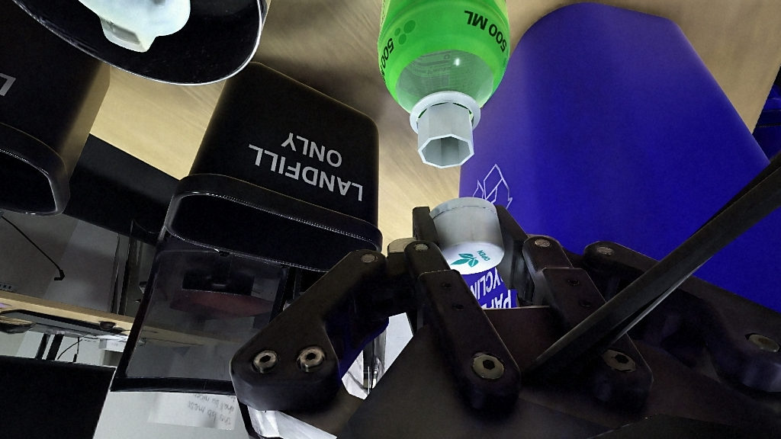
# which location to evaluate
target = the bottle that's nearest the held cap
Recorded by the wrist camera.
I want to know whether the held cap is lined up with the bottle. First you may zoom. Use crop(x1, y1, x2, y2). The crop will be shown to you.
crop(380, 100, 560, 280)
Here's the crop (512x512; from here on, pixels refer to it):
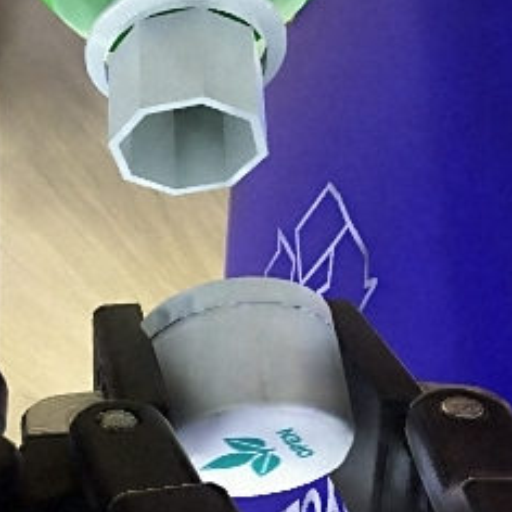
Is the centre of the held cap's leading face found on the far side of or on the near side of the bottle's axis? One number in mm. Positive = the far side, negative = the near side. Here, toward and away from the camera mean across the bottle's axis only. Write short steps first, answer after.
Leading end at (231, 332), bottle at (188, 149)
Gap along the axis ≈ 25.4 mm
Pushed straight on, it lands at (224, 194)
Its miss has a component of 46.9 px to the far side
Scale that way ≈ 3.74 px/mm
Offset = 46.9 / 3.74 = 12.5 mm
=> 12.5
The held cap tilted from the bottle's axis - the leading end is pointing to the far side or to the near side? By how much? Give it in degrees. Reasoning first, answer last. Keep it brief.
If it were straight, the held cap would be seen about 63° from end-on
It's seen about 58° from end-on
Its rear end leans 63 - 58 = 5° to the near side, so its leading end points to the far side
=> 5° to the far side
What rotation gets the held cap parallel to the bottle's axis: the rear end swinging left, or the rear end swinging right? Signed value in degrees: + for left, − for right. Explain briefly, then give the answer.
Leading end at (231, 332)
20 mm back along its center line: (250, 451)
If it were straight, that would be at (237, 457)
The difference has a component of 13.1 px right
At about 7.16 px/mm, that's 13.1 / 7.16 = 1.8 mm
Its rear end leans asin(1.8 / 20) = 5° that way, so its leading end points left
=> 5
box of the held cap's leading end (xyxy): [134, 274, 330, 382]
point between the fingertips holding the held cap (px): (218, 355)
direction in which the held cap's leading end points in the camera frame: [-0.03, -0.84, 0.54]
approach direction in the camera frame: [0.04, -0.89, 0.45]
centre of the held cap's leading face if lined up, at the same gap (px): (193, 294)
